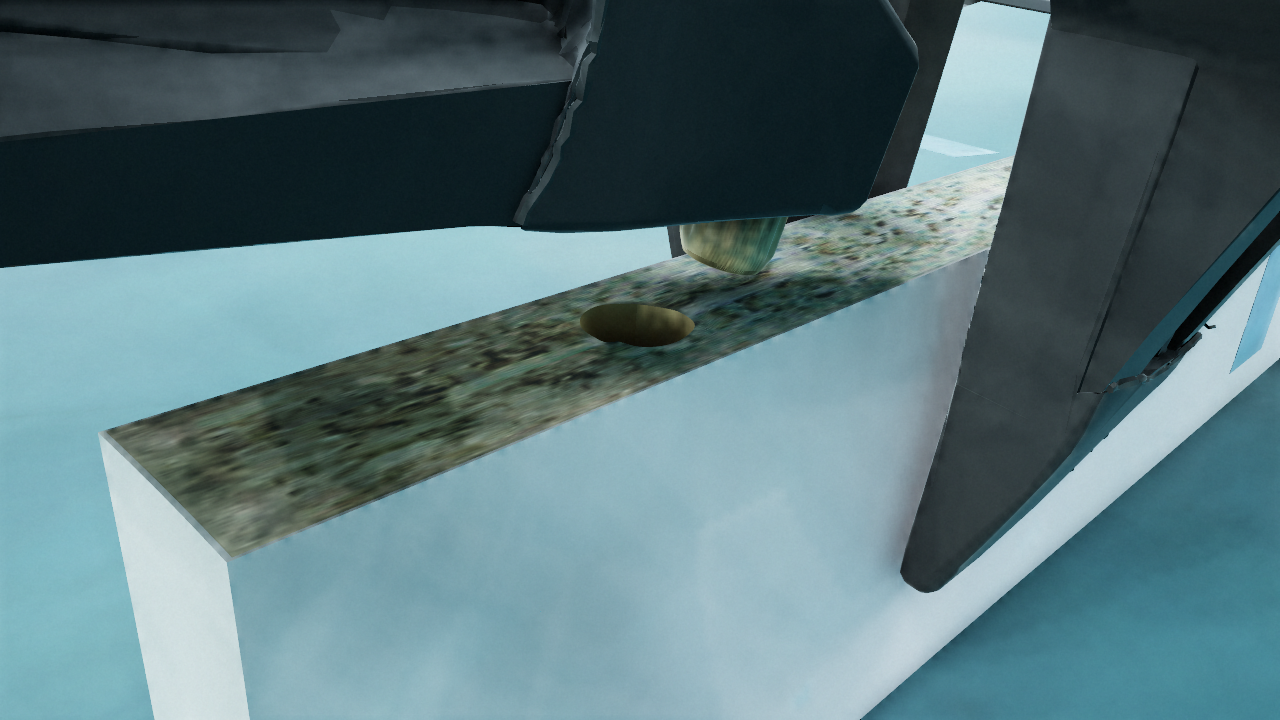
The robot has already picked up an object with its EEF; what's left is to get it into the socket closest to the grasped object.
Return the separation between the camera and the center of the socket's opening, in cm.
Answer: 7.8 cm

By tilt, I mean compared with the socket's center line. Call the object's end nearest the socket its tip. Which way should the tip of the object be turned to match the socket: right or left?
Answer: Right

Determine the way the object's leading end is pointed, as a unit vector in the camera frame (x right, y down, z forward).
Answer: [-0.29, 0.90, 0.33]

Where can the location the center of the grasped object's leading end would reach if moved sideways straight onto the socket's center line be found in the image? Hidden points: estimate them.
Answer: (640, 286)

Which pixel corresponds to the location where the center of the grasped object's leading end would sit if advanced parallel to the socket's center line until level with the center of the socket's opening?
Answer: (715, 297)

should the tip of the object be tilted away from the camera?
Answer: yes

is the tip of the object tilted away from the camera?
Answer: no

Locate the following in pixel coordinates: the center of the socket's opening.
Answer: (637, 323)

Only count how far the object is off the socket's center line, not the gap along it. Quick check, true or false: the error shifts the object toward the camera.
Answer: False

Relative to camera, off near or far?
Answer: Far

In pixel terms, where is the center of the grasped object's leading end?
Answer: (719, 262)
